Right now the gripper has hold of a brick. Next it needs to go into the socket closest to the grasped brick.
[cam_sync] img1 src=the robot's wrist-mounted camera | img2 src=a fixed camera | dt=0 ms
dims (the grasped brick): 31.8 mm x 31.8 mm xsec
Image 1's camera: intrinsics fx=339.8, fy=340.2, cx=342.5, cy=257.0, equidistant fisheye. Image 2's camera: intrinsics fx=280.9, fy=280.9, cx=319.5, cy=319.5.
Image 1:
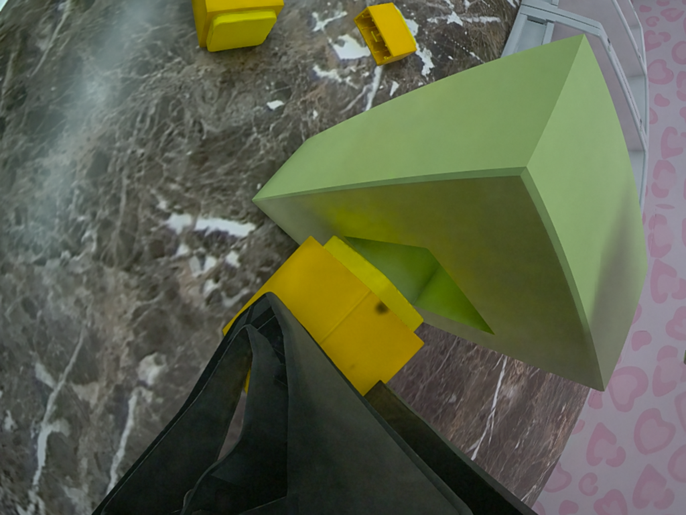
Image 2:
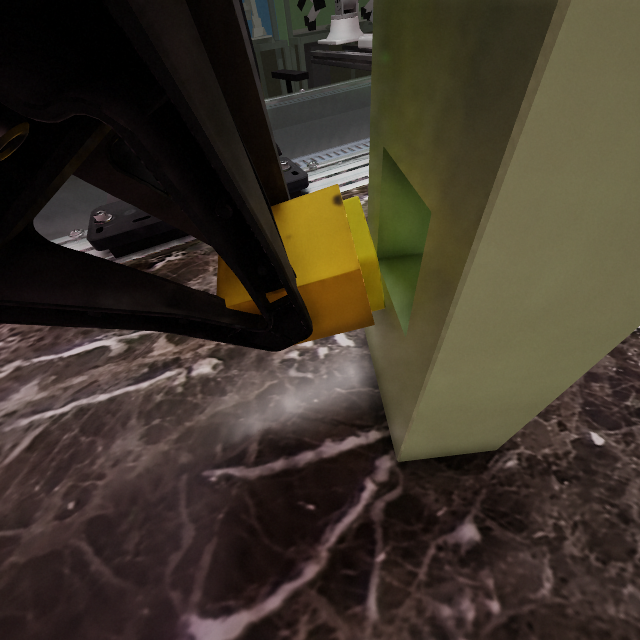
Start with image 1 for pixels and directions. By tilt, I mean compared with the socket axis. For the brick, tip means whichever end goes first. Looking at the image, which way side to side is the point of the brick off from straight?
Right
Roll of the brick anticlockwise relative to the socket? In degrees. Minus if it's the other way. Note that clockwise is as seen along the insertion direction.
-14
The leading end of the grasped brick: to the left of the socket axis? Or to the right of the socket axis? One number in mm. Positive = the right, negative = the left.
-10
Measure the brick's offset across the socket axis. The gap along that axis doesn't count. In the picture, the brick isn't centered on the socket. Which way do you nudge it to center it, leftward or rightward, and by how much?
Rightward, 10 mm
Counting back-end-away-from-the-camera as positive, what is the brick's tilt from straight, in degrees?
9 degrees
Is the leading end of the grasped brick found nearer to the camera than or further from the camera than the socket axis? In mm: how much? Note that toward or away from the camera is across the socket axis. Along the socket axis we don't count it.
further, 2 mm
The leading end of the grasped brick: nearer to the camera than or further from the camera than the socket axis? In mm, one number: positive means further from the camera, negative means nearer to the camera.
+2
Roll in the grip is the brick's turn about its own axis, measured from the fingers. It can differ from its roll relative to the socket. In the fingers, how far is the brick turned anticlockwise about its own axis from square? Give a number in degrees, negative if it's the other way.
-13
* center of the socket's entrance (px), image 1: (417, 284)
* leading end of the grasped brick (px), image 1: (379, 277)
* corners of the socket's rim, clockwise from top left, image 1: (343, 235), (427, 248), (495, 335), (411, 304)
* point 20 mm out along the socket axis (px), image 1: (375, 344)
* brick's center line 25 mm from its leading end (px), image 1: (317, 341)
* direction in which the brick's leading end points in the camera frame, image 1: [0.69, -0.72, 0.04]
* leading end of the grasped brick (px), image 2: (372, 254)
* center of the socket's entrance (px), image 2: (394, 243)
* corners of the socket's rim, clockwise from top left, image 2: (383, 145), (431, 212), (405, 338), (376, 259)
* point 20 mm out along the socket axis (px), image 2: (321, 253)
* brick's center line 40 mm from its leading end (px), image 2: (253, 289)
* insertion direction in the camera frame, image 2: [0.99, -0.13, -0.02]
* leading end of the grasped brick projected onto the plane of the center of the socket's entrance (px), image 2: (386, 252)
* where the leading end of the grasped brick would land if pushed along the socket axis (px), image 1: (388, 265)
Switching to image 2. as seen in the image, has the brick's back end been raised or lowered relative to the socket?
it's been lowered.
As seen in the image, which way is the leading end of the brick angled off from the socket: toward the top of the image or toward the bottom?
top
